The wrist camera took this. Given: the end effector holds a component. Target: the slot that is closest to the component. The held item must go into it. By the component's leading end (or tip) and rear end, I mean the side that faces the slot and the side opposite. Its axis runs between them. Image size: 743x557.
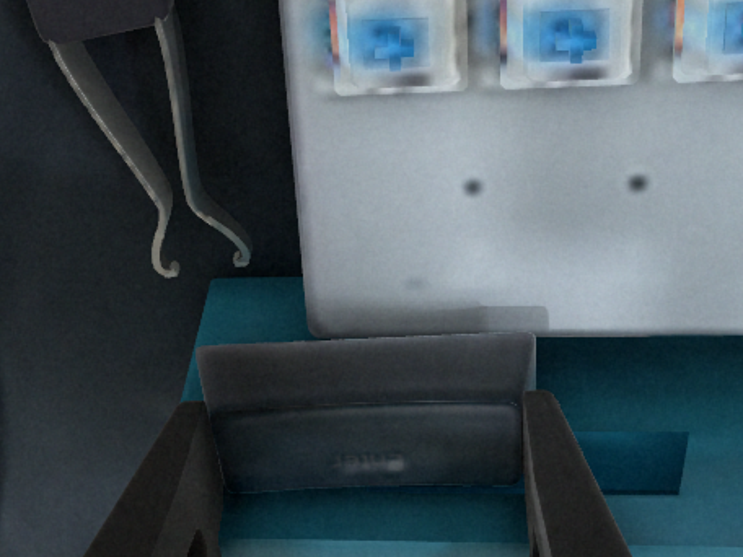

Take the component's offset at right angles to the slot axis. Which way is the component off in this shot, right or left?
It's off to the left.

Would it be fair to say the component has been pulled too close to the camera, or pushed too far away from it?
pulled

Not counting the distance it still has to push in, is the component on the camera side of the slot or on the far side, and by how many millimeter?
On the camera side, 2.2 mm.

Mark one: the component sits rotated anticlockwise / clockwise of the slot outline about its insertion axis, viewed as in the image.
anticlockwise

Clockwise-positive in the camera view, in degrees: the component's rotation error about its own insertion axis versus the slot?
-2°
